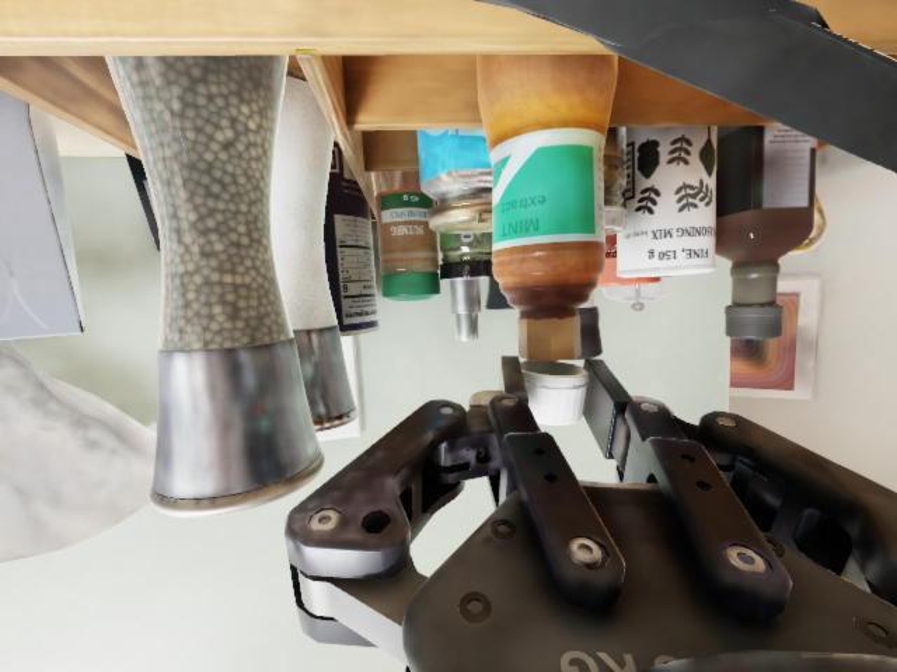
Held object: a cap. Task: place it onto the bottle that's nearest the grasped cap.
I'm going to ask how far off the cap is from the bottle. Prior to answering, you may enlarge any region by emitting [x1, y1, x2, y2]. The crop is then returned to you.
[500, 320, 650, 470]
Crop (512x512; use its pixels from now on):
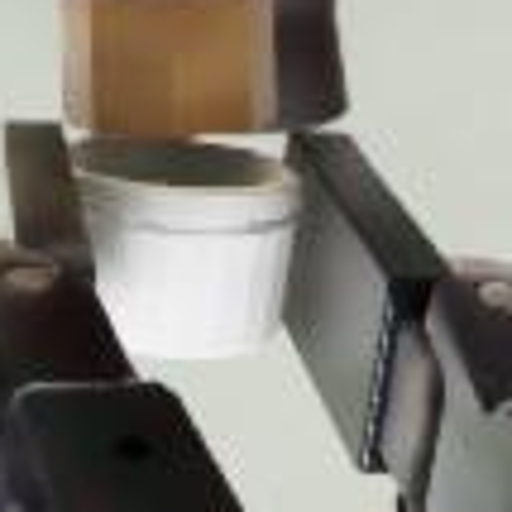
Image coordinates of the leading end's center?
[169, 160]
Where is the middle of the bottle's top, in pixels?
[168, 121]
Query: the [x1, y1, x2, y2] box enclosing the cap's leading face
[39, 133, 304, 192]
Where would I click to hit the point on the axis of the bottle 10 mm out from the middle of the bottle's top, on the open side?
[170, 202]
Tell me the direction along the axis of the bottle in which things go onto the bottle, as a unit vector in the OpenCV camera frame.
[-0.05, -0.99, -0.10]
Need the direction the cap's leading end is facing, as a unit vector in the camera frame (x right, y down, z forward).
[0.04, -0.99, -0.15]
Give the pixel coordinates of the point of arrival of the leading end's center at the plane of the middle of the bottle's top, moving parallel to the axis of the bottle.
[168, 128]
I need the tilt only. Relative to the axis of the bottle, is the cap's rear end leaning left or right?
left
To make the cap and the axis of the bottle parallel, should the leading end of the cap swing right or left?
left
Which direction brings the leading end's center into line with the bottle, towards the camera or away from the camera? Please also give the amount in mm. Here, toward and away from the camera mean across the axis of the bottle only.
Unclear from this view: probably between 1.0 mm away and 17.0 mm away. I'd look again from closer, or from another side.
